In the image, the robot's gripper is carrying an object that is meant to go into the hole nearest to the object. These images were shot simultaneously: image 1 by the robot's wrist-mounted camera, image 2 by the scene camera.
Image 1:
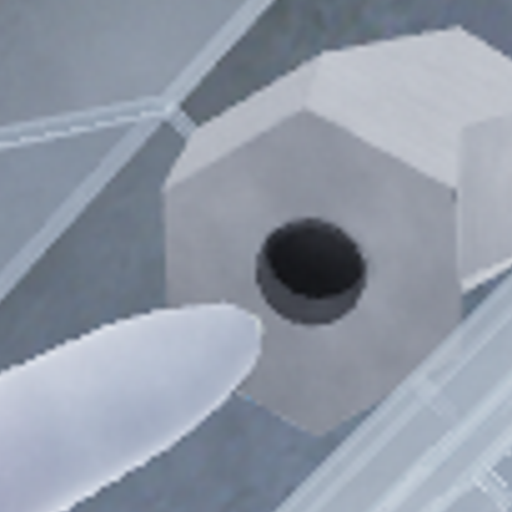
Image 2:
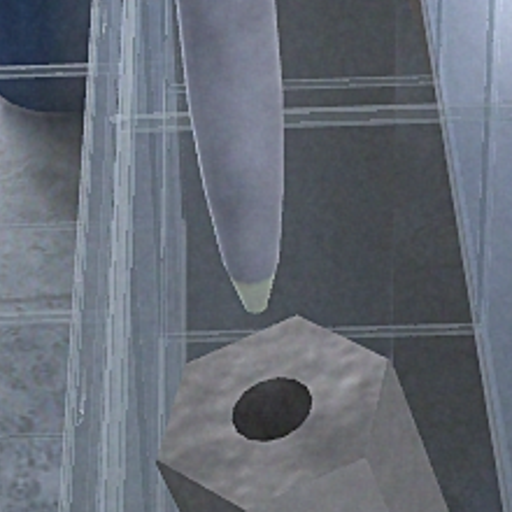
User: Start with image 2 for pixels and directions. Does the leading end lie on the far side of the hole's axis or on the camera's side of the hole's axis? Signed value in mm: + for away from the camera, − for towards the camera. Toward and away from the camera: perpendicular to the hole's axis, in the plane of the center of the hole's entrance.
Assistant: 4.1

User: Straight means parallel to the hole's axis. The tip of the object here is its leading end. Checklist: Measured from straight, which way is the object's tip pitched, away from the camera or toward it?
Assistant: The tip is pitched 2° toward the camera.

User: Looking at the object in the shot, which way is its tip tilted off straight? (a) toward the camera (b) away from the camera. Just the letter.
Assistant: a
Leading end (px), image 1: [248, 328]
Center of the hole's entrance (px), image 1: [310, 272]
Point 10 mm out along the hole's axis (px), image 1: [303, 298]
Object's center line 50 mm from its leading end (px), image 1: [36, 438]
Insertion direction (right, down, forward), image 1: [0.19, -0.10, 0.98]
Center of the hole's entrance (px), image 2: [271, 409]
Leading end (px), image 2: [255, 306]
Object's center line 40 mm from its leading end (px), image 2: [229, 23]
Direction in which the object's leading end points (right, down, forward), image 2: [0.11, 0.78, 0.62]
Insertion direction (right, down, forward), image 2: [0.32, 0.68, 0.66]
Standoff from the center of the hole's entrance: 13.0 mm
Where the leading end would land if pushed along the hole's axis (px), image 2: [285, 376]
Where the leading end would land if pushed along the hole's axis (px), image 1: [259, 293]

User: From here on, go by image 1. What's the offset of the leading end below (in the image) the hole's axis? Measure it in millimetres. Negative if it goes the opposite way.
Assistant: 2.2
